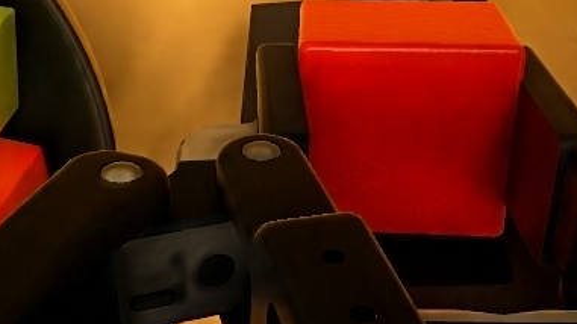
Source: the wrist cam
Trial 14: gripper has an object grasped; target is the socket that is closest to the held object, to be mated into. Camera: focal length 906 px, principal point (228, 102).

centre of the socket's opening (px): (389, 224)
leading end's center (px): (392, 200)
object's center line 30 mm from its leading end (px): (403, 49)
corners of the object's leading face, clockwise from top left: (296, 166), (479, 171), (503, 239), (294, 232)
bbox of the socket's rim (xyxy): [280, 165, 515, 290]
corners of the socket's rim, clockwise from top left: (284, 174), (488, 165), (515, 283), (280, 290)
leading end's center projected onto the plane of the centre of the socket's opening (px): (392, 225)
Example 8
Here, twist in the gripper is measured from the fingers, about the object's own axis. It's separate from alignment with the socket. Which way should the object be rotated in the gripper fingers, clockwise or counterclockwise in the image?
Counterclockwise
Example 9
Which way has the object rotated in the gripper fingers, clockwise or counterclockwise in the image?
Clockwise
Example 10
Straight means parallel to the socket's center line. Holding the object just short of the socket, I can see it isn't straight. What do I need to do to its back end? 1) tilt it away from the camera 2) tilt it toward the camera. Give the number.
2
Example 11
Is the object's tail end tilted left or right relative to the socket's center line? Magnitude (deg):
right, 4.6 deg
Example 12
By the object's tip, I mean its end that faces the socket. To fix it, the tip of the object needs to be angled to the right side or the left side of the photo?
It needs to be angled to the right side.
